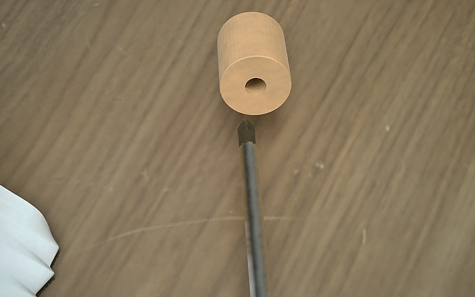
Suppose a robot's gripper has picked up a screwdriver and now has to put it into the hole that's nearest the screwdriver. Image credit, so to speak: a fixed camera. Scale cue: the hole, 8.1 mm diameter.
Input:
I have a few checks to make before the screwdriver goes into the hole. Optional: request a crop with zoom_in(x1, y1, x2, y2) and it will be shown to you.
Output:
zoom_in(180, 50, 330, 200)
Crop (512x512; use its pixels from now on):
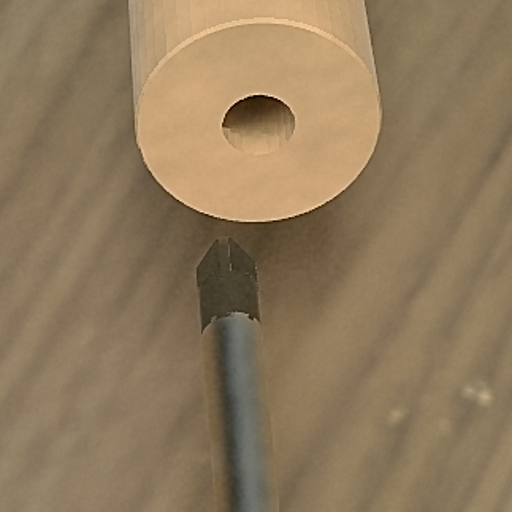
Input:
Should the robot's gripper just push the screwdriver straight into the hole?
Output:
No. Tilt the screwdriver's tail end 10 deg nearer to the camera, pivoting on its leading end. Move the screwdriver 5.1 mm to the right and 8.3 mm nearer to the camera. Then guide it straight in.
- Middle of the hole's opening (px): x=258, y=125
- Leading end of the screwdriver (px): x=223, y=242
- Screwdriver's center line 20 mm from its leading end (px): x=235, y=380
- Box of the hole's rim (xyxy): [222, 95, 295, 154]
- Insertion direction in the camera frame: [-0.05, -0.63, 0.77]
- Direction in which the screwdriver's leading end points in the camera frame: [-0.06, -0.76, 0.65]
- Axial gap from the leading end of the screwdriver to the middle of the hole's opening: 10.0 mm
